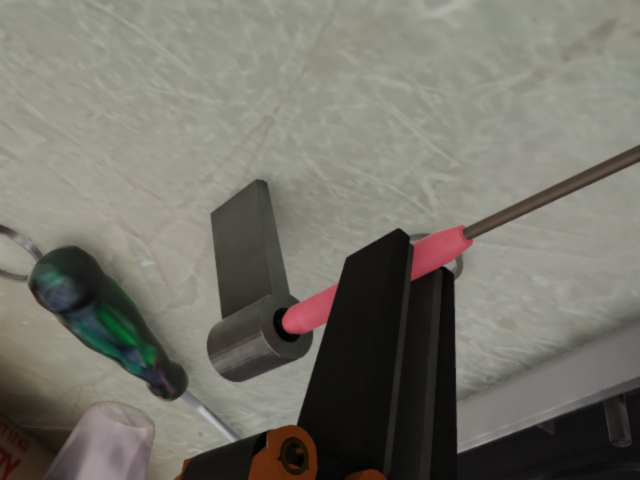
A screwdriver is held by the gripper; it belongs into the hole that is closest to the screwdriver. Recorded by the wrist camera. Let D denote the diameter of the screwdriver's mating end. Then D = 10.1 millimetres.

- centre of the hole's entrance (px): x=287, y=324
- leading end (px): x=289, y=324
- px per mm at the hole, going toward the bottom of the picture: 2.9
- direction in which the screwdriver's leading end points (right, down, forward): [-0.68, 0.40, 0.62]
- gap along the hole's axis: 5.9 mm
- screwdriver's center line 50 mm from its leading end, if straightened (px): x=403, y=270
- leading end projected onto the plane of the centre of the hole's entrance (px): x=278, y=329
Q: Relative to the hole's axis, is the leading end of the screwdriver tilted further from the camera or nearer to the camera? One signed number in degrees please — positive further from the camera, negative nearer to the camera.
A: 0
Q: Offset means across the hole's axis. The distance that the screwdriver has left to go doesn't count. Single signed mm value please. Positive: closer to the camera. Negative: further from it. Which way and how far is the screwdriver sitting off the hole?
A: 4.7
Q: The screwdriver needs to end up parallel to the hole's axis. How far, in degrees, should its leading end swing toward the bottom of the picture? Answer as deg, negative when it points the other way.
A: 0
